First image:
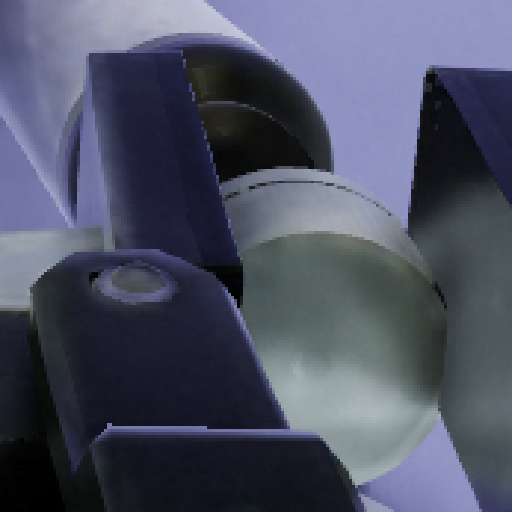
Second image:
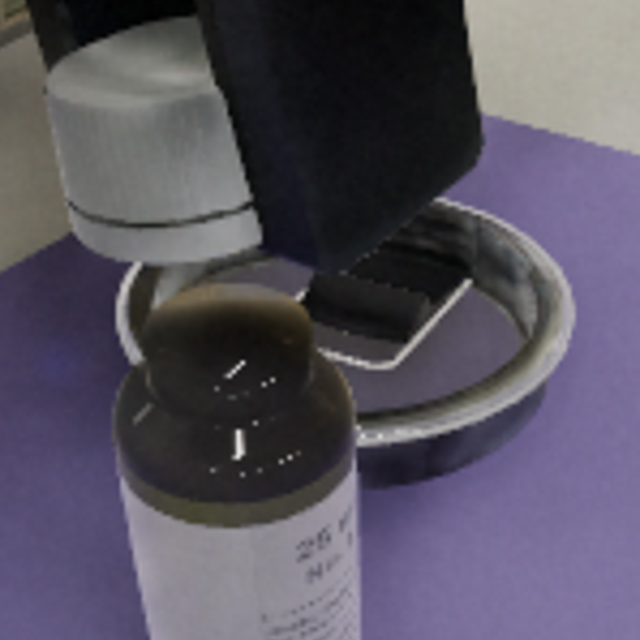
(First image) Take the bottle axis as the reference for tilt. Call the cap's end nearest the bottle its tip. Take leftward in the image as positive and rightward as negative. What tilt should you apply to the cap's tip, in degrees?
6°
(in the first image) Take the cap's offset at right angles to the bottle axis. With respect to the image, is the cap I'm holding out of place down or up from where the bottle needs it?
down
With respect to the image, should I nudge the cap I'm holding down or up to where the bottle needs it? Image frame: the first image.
up
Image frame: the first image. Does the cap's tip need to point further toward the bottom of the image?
Yes
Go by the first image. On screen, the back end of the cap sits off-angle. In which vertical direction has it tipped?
Down
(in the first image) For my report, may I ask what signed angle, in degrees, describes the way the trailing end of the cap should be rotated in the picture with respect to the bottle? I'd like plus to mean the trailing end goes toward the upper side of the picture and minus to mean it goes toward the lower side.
+3°
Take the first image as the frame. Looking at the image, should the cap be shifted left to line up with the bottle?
Yes
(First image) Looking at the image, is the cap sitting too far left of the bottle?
No
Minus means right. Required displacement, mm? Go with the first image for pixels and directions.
1 mm
